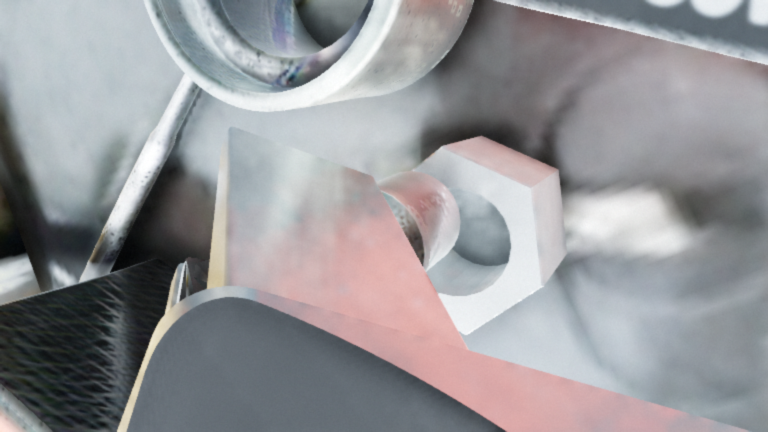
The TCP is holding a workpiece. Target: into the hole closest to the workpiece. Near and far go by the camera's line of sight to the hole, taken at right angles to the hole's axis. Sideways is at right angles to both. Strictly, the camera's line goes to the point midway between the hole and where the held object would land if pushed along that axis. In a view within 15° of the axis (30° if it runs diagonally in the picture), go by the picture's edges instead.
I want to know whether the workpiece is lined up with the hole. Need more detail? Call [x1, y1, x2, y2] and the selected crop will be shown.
[310, 60, 590, 340]
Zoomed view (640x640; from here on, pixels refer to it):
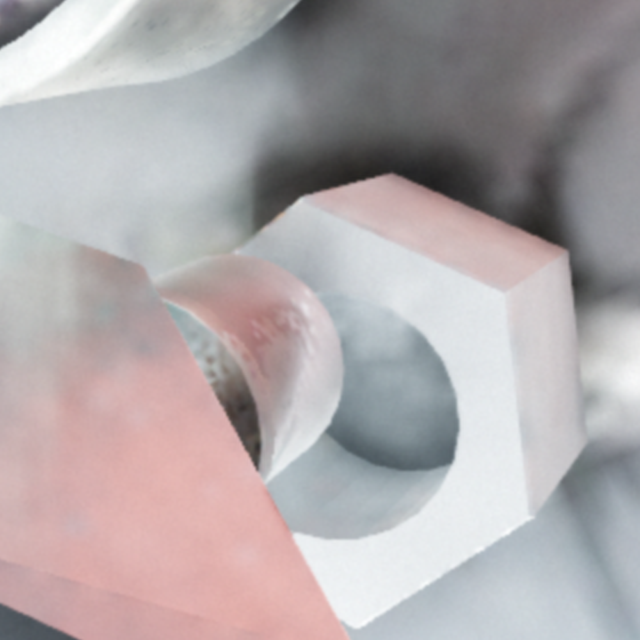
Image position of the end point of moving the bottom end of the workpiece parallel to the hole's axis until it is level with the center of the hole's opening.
[275, 343]
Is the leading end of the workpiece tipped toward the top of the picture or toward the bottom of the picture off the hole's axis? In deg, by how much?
1° up
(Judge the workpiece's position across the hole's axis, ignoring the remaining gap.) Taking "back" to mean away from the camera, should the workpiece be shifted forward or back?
forward
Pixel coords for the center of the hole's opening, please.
[328, 417]
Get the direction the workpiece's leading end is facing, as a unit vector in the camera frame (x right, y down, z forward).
[0.40, -0.20, 0.90]
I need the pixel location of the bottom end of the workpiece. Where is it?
[235, 363]
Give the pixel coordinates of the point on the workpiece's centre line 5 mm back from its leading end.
[213, 375]
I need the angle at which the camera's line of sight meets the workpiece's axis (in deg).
25
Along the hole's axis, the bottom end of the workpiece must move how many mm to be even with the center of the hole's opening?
10.7 mm
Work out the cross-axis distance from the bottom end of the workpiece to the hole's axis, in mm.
8.5
